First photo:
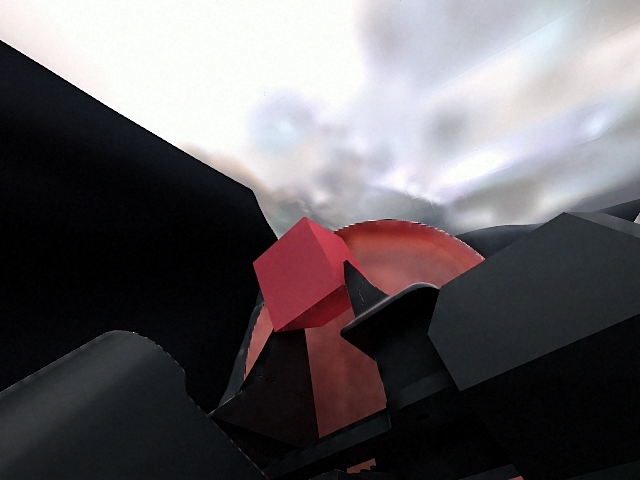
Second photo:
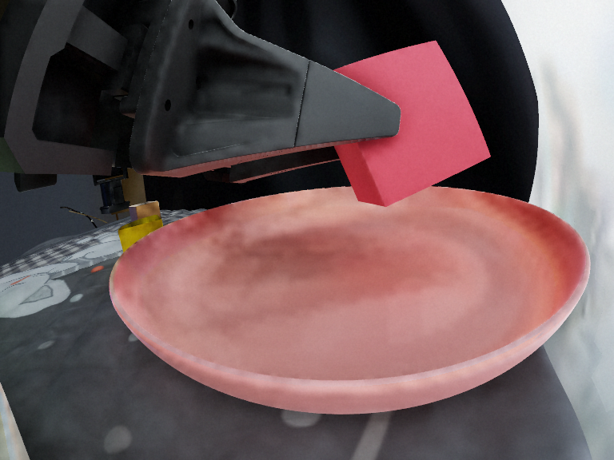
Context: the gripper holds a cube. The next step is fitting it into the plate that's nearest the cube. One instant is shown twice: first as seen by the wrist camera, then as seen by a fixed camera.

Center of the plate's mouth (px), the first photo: (344, 328)
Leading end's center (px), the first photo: (332, 280)
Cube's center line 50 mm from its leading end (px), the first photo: (291, 272)
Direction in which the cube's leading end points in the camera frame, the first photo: [0.53, 0.25, 0.81]
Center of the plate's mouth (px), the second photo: (346, 212)
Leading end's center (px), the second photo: (417, 181)
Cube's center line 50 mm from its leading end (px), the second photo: (369, 79)
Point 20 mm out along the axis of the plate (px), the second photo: (343, 168)
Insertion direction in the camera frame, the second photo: [0.10, 0.96, 0.26]
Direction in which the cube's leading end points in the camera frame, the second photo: [0.42, 0.90, 0.13]
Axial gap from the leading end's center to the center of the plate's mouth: 1.27 cm
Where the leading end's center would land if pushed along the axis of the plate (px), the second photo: (418, 209)
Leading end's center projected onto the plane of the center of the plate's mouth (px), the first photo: (340, 287)
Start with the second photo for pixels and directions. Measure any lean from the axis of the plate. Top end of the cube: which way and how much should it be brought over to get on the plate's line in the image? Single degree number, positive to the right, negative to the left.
21°
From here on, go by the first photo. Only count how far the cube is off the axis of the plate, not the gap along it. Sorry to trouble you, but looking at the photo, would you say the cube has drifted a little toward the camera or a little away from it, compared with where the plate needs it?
away
